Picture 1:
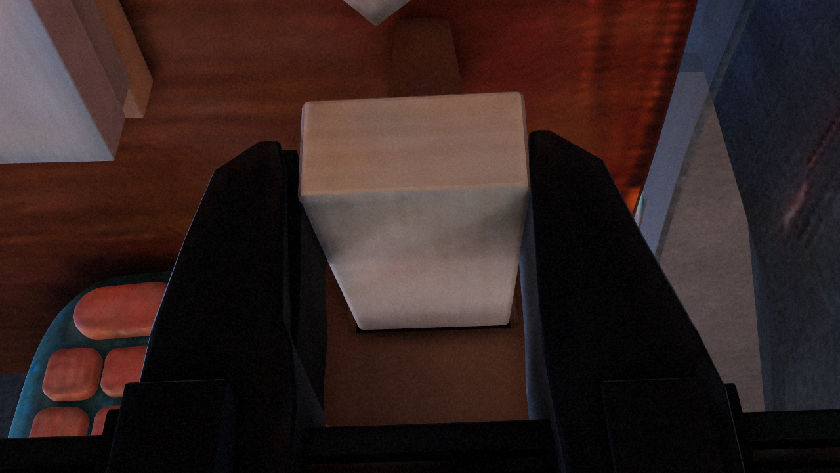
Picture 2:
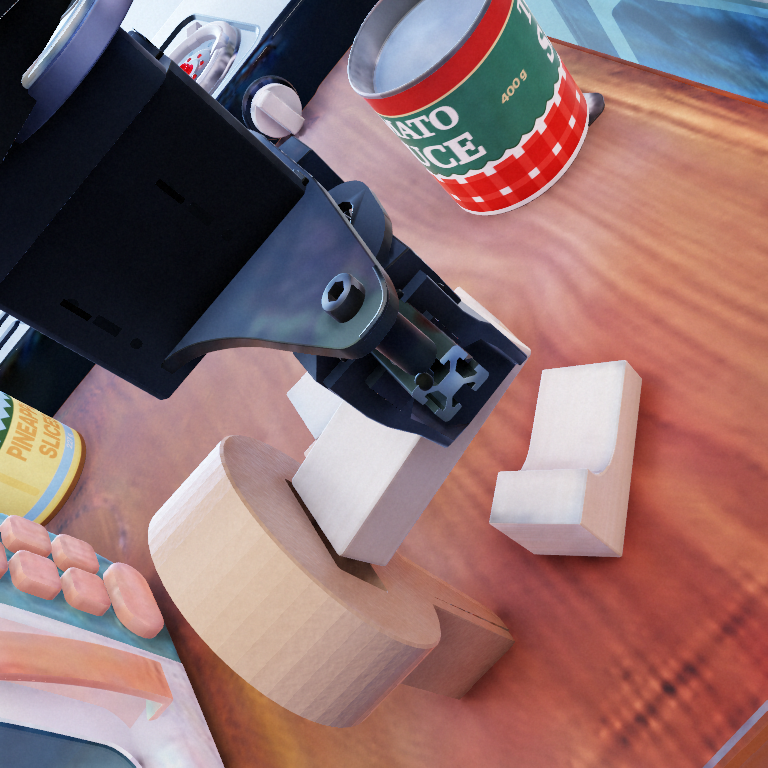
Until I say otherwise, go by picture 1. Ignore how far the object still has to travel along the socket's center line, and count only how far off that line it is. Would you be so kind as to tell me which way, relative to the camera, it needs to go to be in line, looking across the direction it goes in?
Away from the camera
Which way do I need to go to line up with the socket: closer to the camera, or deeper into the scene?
Deeper into the scene.
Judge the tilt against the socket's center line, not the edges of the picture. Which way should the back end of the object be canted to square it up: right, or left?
It should be canted right.
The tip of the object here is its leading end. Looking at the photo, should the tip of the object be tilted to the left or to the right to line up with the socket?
To the left.
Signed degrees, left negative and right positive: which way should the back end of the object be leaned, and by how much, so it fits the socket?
+1.7°
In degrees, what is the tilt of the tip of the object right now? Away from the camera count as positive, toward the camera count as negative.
+11.1°
